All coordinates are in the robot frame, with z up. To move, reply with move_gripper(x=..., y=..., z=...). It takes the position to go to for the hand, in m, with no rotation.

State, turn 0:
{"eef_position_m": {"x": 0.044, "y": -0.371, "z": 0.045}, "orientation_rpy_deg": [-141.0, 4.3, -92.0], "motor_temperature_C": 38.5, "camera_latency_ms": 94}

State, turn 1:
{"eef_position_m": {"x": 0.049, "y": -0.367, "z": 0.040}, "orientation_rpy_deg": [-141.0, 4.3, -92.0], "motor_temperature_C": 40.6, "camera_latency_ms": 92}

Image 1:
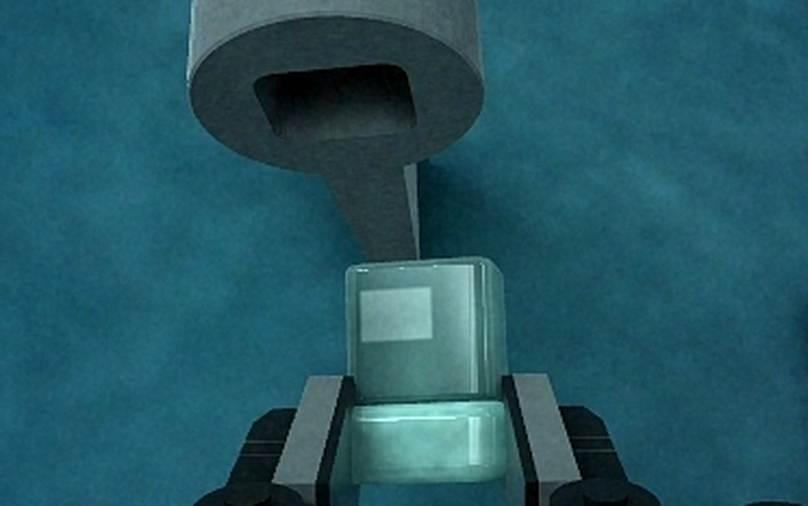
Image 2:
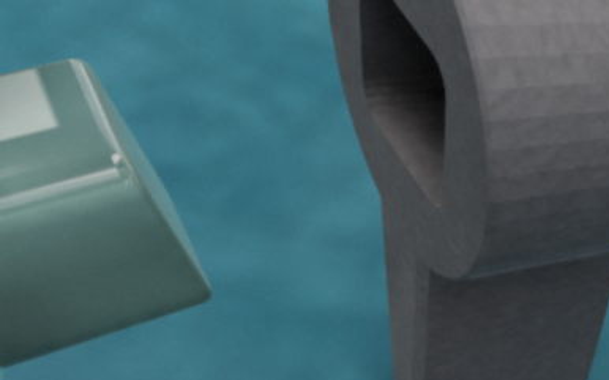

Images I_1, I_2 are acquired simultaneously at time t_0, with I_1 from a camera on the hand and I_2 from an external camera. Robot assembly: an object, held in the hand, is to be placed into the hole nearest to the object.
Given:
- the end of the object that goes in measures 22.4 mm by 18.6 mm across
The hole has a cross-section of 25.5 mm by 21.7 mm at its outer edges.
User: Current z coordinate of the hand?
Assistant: 0.040
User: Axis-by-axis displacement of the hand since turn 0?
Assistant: {"x": 0.005, "y": 0.004, "z": -0.005}
